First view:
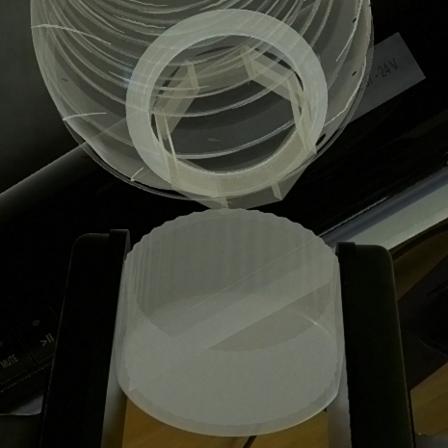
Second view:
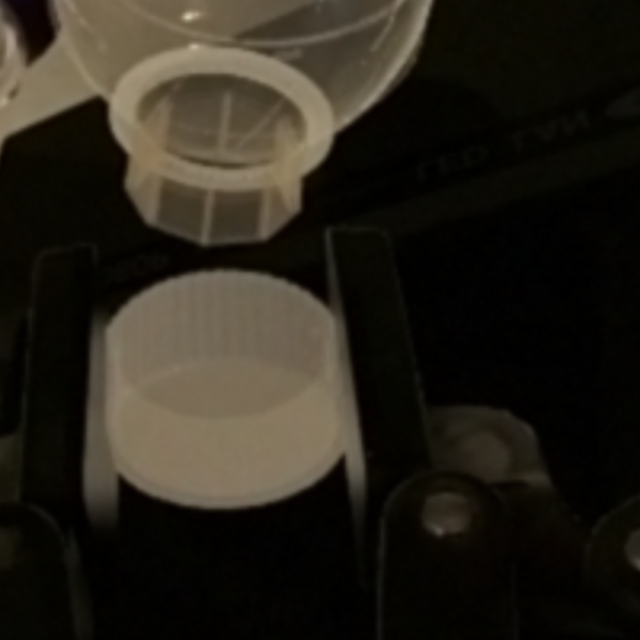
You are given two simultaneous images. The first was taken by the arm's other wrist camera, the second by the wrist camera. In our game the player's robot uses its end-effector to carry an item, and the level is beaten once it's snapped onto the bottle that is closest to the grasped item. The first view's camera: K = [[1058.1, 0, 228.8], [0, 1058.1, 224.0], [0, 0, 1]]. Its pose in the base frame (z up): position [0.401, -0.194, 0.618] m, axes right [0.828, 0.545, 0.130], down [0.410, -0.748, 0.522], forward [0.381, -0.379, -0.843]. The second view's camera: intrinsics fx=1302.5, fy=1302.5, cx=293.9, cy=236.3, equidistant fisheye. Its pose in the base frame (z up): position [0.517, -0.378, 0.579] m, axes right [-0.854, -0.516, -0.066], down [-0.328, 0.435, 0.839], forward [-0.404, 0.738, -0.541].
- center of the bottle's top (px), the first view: (238, 145)
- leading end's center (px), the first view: (232, 288)
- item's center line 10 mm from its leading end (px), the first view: (230, 350)
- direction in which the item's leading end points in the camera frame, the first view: [0.02, -0.70, 0.71]
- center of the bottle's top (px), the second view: (212, 199)
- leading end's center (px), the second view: (222, 353)
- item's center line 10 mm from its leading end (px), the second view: (225, 418)
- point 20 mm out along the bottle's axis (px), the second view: (197, 328)
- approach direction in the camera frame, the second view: [0.07, -0.84, 0.54]
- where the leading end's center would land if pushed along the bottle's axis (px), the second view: (241, 171)
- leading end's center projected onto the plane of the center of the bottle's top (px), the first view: (208, 186)
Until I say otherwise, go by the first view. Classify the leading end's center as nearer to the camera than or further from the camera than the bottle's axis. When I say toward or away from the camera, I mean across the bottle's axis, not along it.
further
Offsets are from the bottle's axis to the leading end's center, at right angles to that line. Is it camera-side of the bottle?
No.
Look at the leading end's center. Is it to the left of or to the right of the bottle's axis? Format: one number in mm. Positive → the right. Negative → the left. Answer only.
-5.8
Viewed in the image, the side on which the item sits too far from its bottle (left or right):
Left
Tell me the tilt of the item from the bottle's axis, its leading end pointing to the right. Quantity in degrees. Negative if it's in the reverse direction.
+10.9
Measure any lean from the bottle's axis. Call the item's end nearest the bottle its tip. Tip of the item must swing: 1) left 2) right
1
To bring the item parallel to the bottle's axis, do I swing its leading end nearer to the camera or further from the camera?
further
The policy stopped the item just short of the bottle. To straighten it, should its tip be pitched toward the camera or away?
Its tip should be pitched away from the camera.
